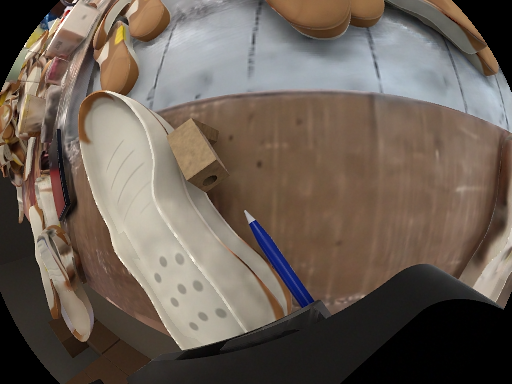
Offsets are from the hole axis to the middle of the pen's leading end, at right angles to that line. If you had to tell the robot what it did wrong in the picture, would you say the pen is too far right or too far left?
I'd say it's too far right.

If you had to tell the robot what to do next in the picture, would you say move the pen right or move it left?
I'd say move it left.
